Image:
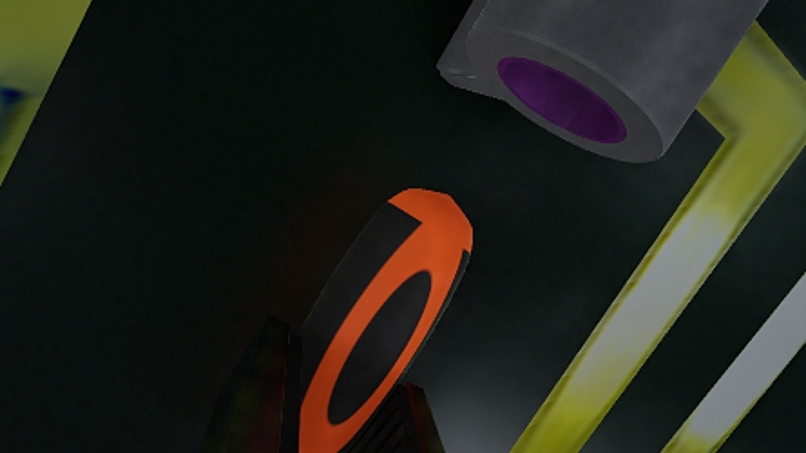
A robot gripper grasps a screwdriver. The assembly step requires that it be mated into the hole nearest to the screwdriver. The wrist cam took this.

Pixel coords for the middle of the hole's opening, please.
(559, 102)

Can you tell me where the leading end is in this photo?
(449, 195)

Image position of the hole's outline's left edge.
(503, 68)

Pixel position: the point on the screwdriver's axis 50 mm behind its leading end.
(315, 411)

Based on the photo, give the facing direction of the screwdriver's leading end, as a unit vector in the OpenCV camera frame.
[0.52, -0.83, -0.17]

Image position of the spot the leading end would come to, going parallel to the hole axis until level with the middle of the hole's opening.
(517, 82)

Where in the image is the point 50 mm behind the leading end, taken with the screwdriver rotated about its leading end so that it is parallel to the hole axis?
(317, 412)

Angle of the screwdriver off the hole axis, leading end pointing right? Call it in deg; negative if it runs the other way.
0

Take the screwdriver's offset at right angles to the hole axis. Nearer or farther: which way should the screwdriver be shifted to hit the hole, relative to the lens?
Nearer

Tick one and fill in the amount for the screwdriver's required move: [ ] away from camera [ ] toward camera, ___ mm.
Toward camera, 2.9 mm

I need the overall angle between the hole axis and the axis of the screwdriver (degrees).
0°
